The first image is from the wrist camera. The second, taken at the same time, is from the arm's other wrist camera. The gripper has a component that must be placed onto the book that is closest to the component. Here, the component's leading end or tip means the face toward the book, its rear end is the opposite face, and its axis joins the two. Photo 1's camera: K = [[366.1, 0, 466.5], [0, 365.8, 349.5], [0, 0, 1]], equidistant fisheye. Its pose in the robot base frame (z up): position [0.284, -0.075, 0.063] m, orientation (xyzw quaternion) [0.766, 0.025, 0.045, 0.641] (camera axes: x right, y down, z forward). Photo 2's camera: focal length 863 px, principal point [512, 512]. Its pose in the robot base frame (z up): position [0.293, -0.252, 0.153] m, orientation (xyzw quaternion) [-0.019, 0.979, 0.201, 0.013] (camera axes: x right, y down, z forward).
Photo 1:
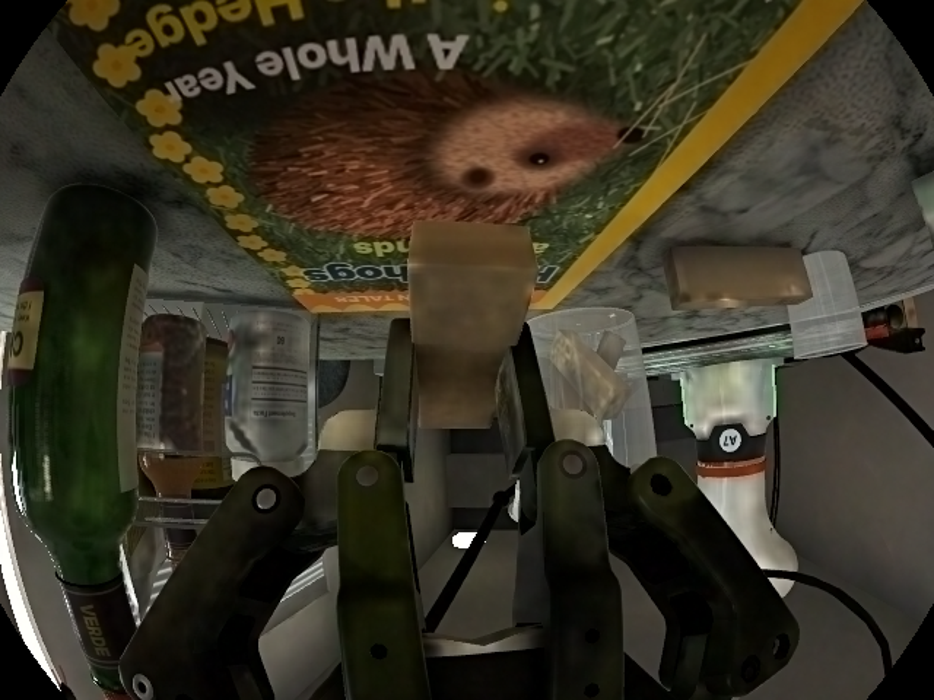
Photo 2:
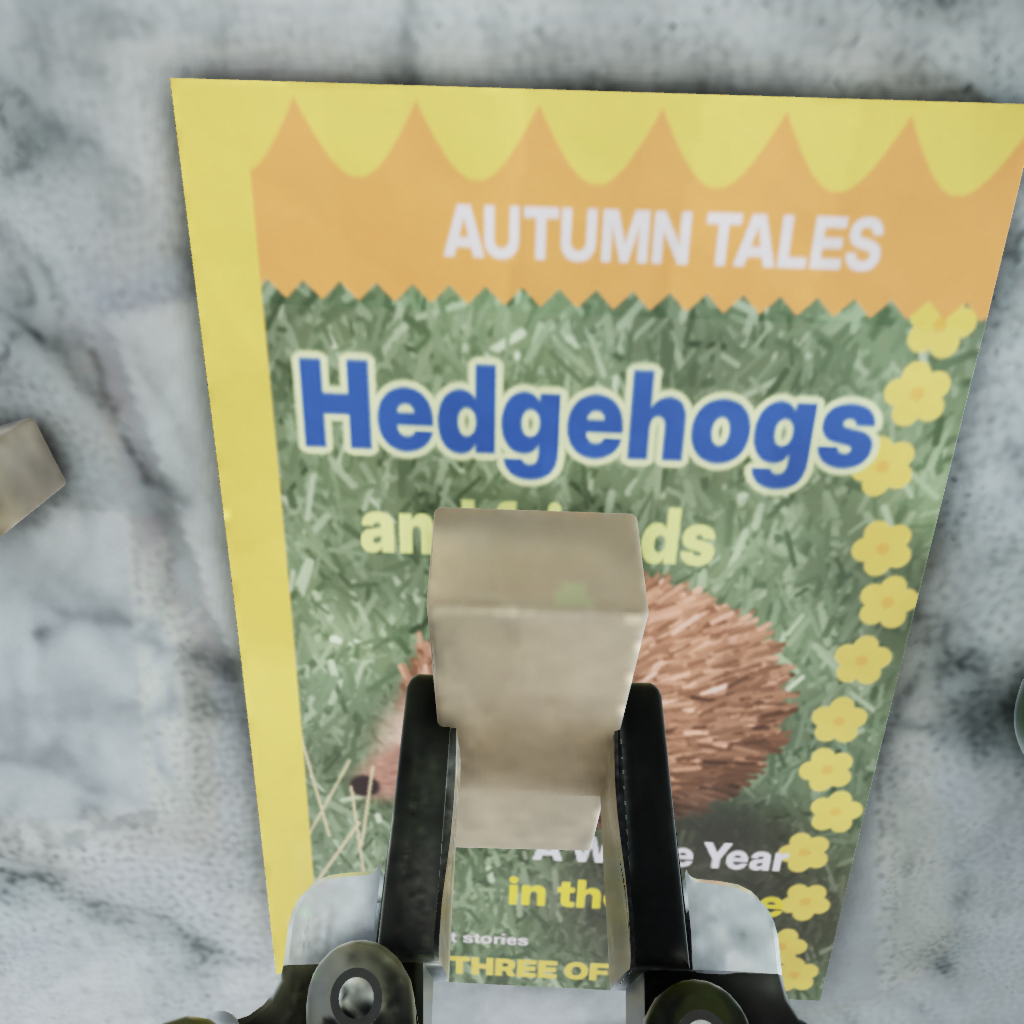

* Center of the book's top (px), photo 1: [435, 212]
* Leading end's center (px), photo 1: [460, 328]
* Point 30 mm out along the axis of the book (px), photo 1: [436, 315]
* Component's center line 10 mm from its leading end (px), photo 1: [461, 356]
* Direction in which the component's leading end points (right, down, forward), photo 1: [-0.04, -0.81, 0.58]
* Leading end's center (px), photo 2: [526, 664]
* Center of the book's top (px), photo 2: [563, 640]
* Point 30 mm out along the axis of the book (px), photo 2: [567, 737]
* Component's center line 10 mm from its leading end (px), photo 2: [526, 722]
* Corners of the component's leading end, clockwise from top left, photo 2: [434, 503], [638, 508], [586, 769], [452, 767]
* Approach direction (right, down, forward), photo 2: [0.03, -0.39, 0.92]
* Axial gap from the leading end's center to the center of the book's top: 30.0 mm
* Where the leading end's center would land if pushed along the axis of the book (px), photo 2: [529, 575]
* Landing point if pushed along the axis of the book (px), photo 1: [457, 235]
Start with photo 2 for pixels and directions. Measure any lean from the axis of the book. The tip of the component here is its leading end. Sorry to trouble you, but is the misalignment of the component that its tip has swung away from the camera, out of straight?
No
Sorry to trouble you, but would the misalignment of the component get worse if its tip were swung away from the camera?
No
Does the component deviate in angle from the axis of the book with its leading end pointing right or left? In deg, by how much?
0.5° left
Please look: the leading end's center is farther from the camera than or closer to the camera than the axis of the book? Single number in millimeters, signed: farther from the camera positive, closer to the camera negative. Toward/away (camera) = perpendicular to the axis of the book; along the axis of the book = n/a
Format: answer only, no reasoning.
-14.0
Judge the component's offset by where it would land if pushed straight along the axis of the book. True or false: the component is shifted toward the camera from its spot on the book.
True
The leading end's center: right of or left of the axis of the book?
Left
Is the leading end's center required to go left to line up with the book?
No
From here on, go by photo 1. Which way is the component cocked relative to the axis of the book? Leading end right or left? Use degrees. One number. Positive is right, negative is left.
+0.5
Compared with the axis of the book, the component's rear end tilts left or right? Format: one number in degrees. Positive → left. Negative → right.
+0.5
